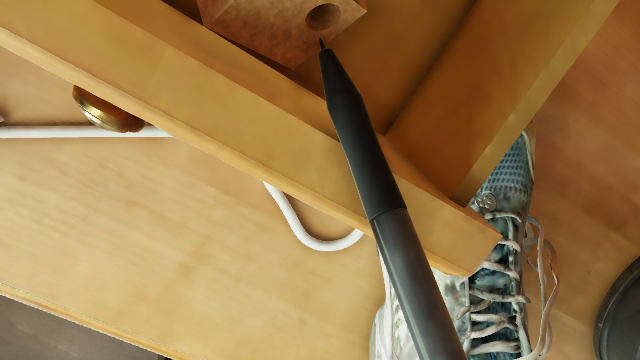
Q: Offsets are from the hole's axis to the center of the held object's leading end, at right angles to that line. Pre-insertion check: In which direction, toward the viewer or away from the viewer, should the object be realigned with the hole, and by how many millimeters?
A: Toward the viewer, 2.2 mm

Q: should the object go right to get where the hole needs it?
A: yes

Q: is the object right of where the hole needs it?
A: no

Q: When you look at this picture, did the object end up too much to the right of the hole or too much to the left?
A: left
